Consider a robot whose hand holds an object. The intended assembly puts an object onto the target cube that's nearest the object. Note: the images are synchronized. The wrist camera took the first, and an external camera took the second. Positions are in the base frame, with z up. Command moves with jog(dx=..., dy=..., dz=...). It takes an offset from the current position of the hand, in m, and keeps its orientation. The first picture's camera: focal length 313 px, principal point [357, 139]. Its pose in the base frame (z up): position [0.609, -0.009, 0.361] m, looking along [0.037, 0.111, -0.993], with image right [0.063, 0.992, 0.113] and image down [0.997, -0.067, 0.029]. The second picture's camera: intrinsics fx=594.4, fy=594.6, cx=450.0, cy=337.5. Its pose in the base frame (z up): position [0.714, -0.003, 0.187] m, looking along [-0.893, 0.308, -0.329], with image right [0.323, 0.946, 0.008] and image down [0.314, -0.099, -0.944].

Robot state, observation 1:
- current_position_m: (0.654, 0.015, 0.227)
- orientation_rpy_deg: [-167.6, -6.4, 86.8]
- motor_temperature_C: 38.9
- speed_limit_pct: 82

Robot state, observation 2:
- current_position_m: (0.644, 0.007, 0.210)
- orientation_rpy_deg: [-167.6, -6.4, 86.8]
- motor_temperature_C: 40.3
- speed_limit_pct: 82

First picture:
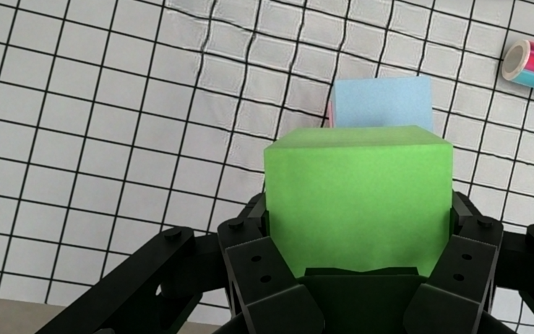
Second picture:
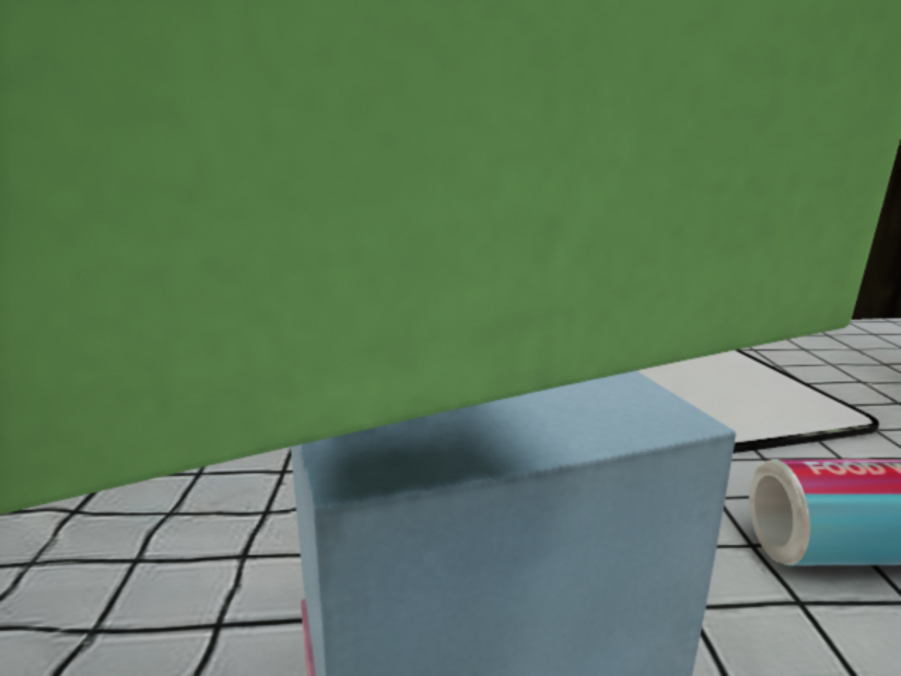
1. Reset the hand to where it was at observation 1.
jog(dx=0.010, dy=0.008, dz=0.017)
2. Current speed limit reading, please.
82%
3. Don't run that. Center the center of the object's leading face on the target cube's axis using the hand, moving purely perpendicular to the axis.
jog(dx=-0.033, dy=0.026, dz=0.000)
